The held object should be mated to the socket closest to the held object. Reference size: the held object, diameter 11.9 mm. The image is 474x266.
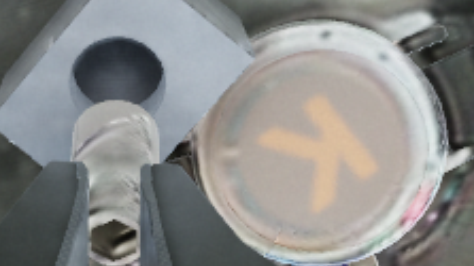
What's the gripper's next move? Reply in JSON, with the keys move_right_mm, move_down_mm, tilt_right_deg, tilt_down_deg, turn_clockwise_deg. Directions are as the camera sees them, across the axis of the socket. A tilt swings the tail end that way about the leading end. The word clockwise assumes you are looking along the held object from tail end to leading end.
{"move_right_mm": 0.0, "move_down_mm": -3.0, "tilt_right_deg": 0, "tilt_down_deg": -16, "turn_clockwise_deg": 0}
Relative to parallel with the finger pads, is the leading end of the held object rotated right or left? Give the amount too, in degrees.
0.1 deg right
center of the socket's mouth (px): (117, 84)
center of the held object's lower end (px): (115, 135)
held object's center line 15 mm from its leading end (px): (114, 195)
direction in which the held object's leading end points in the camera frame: [0.10, -0.51, 0.85]
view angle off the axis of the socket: 13.6 deg
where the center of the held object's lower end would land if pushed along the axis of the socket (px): (116, 102)
